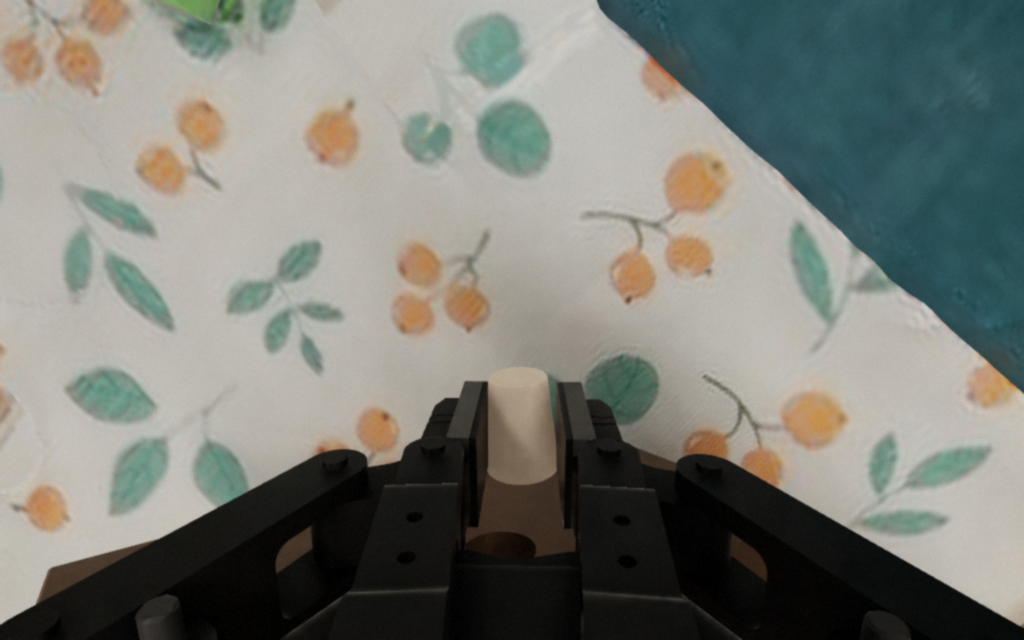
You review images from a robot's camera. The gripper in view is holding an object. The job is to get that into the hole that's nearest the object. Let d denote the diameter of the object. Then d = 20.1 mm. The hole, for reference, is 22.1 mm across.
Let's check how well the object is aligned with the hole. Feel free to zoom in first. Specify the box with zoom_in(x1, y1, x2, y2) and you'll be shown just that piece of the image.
zoom_in(400, 330, 690, 620)
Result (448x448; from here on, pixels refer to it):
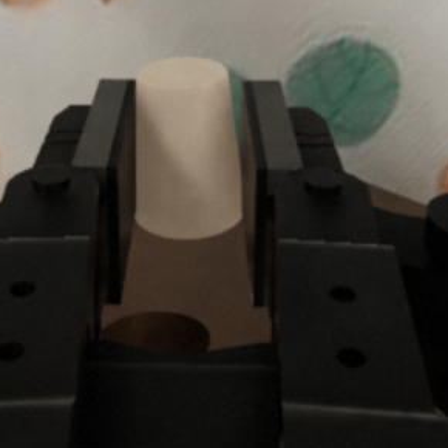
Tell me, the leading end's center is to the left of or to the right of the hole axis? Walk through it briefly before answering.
Leading end at [189, 210], hole at [151, 341]
Gap along the axis ≈ 26.1 mm
Pushed straight in, it lands at [196, 346]
Its miss has a component of 44.6 px to the right
Scale that way ≈ 5.38 px/mm
Offset = 44.6 / 5.38 = 8.3 mm
=> Right
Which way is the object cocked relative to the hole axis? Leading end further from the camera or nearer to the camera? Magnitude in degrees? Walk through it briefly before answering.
Leading end at [189, 210]
20 mm back along its center line: [183, 107]
If it were straight, that would be at [183, 102]
The difference has a component of 4.0 px nearer to the camera
At about 1.51 px/mm, that's 4.0 / 1.51 = 2.6 mm
Its rear end leans asin(2.6 / 20) = 7° that way, so its leading end points further from the camera
=> 7° further
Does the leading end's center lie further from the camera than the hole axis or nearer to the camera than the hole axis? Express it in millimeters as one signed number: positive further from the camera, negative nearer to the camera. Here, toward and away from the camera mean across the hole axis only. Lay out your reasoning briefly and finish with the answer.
Leading end at [189, 210], hole at [151, 341]
Gap along the axis ≈ 26.1 mm
Pushed straight in, it lands at [196, 346]
Its miss has a component of 8.3 px nearer to the camera
Scale that way ≈ 2.88 px/mm
Offset = 8.3 / 2.88 = 2.9 mm
=> -2.9
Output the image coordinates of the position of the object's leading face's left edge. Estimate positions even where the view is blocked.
[133, 214]
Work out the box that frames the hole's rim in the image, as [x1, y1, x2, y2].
[92, 311, 210, 374]
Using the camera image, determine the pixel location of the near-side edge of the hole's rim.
[152, 374]
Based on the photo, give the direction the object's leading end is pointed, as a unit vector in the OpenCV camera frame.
[0.05, 0.97, 0.26]
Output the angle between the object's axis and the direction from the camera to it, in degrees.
61
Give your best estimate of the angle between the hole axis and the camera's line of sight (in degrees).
61
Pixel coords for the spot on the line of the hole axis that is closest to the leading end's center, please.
[143, 207]
